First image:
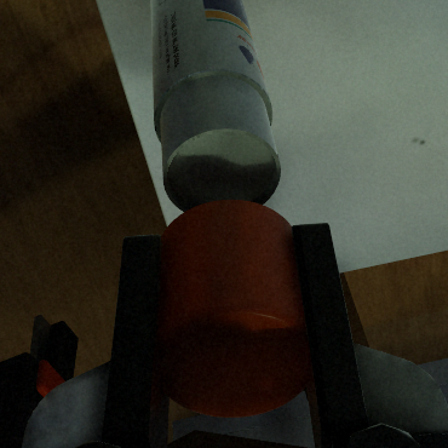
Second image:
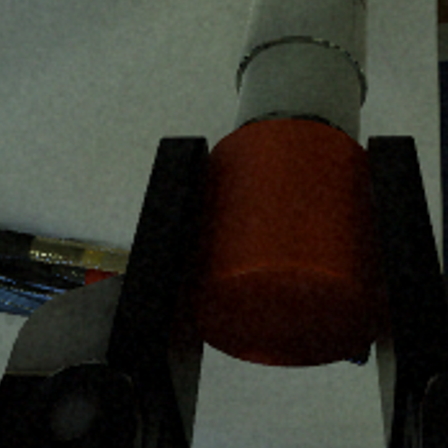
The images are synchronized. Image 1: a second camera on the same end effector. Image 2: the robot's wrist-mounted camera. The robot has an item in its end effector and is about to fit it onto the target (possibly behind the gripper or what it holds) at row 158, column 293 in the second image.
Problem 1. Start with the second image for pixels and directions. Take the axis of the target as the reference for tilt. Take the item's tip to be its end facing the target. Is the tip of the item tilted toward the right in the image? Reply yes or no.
no
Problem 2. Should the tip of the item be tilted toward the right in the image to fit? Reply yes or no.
yes
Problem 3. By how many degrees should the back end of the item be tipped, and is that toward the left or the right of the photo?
4°, toward the left.
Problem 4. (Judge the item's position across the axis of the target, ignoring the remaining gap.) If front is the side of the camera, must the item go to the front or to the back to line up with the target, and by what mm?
To the back, 9 mm.
